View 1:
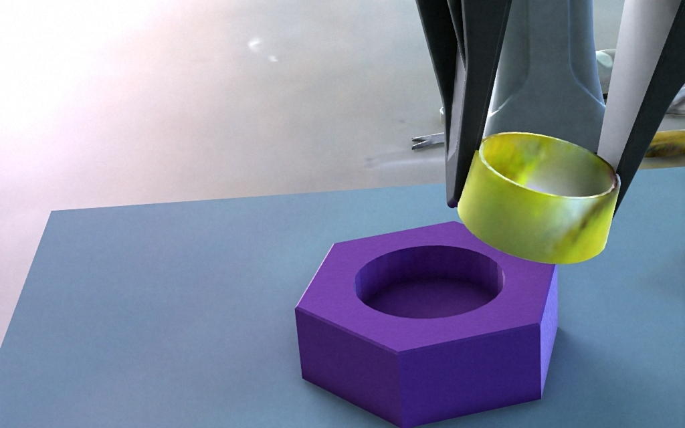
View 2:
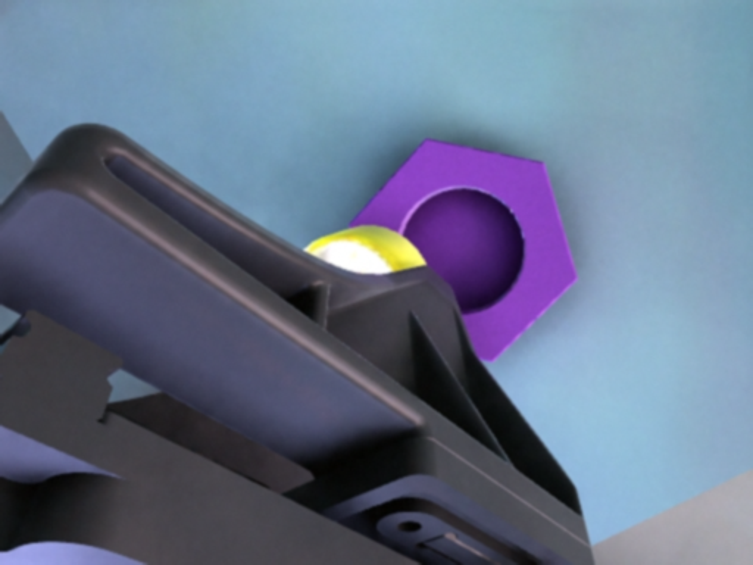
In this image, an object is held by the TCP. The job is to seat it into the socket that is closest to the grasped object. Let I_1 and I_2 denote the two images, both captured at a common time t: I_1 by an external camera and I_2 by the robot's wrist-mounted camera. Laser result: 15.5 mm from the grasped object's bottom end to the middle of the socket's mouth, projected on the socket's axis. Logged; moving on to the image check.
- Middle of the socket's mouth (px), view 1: (428, 280)
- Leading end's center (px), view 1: (530, 226)
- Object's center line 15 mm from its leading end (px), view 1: (545, 174)
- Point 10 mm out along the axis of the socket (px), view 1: (426, 246)
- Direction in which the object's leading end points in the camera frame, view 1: [-0.17, 0.87, 0.47]
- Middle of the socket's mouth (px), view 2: (459, 250)
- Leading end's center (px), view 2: (372, 290)
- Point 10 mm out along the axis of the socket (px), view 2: (457, 251)
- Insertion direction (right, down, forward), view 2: [0.19, -0.08, 0.98]
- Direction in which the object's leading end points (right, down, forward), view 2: [0.42, -0.17, 0.89]
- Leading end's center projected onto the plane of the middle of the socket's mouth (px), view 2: (382, 285)
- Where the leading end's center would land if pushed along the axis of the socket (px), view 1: (531, 279)
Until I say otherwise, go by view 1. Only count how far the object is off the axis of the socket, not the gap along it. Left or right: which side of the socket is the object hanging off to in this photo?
right
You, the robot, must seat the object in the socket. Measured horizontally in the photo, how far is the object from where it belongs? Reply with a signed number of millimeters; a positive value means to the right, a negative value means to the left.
+26.7 mm
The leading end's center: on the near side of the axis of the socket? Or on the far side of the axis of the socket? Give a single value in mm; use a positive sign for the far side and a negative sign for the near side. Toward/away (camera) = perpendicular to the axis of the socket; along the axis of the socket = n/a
-1.2
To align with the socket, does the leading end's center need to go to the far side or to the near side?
Far side
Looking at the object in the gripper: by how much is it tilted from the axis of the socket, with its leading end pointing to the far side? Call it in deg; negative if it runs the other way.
2
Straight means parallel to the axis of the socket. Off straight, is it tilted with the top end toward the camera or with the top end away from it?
Top toward
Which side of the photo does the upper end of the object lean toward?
The right.
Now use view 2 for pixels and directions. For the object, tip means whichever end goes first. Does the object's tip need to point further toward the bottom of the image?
Yes
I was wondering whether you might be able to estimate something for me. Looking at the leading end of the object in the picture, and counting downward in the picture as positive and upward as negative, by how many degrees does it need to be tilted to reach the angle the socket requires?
+5°
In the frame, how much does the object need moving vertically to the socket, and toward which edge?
11.3 mm, toward the top edge
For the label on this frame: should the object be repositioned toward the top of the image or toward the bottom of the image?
Top
